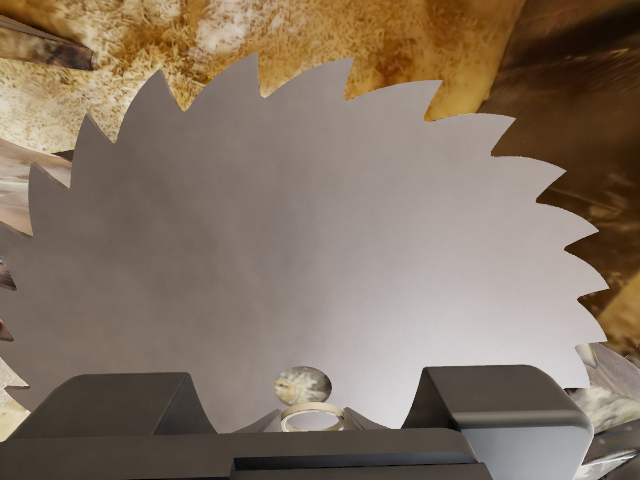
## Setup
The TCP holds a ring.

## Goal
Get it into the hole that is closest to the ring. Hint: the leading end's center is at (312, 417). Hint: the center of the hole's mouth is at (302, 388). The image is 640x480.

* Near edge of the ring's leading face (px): (313, 401)
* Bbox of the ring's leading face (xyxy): [280, 401, 345, 432]
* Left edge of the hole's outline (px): (273, 388)
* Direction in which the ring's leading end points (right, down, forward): [-0.03, -0.60, 0.80]
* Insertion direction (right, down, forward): [-0.02, -0.39, 0.92]
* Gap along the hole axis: 19 mm
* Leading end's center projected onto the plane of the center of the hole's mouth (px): (312, 384)
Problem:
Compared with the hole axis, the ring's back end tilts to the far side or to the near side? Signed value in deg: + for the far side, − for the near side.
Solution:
14
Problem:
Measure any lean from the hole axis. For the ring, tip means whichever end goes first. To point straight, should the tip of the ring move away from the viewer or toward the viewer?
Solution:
away
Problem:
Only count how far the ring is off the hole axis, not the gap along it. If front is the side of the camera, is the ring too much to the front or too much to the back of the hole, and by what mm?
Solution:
Too much to the front, 3 mm.
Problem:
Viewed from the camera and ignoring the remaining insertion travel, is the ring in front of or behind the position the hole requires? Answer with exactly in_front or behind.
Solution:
in_front
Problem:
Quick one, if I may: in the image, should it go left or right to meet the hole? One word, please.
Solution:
left
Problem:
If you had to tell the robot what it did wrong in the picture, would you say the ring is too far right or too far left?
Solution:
I'd say it's too far right.
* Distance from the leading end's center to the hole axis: 6 mm
